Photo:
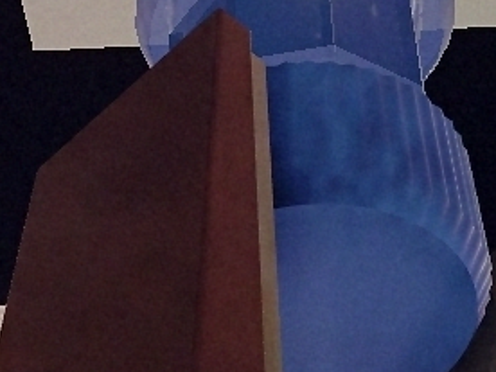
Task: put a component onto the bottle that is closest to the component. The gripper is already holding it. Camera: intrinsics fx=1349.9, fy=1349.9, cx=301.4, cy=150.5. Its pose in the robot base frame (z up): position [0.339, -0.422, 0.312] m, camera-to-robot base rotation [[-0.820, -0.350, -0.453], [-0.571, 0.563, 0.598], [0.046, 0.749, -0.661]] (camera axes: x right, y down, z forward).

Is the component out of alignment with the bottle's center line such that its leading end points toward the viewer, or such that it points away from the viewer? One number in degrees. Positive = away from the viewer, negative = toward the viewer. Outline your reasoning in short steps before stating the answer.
Leading end at x=306, y=192
10 mm back along its center line: x=311, y=270
If it were straight, that would be at x=311, y=280
The difference has a component of 9.1 px toward the viewer
At about 6.81 px/mm, that's 9.1 / 6.81 = 1.3 mm
Its back end leans asin(1.3 / 10) = 7° that way, so its leading end points away from the viewer
So: 7

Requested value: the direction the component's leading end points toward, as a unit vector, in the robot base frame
[-0.08, 0.11, -0.99]

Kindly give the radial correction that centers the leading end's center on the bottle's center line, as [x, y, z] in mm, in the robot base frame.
[1.7, -2.3, 0.0]

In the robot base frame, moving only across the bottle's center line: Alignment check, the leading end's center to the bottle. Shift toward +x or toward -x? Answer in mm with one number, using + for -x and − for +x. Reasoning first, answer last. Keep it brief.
Move to the right ≈ 0.0 mm, along [-0.80, -0.61, 0.00]
Move away from the viewer ≈ -2.9 mm, along [-0.61, 0.80, 0.00]
x: 0.0 × -0.8 + -2.9 × -0.61 = 1.8 mm
So: -1.8

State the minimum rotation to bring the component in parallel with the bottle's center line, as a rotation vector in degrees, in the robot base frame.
[-6, -4, 0]

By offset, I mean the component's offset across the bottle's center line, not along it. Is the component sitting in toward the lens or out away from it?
out

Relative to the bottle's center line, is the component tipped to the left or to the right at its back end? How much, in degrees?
0°
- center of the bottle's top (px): x=303, y=142
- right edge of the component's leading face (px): x=470, y=181
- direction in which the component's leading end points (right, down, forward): [-0.05, -0.65, 0.76]
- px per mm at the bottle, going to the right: 10.8
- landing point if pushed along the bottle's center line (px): x=304, y=162
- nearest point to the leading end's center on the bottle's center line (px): x=305, y=171
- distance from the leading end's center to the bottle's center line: 2.9 mm
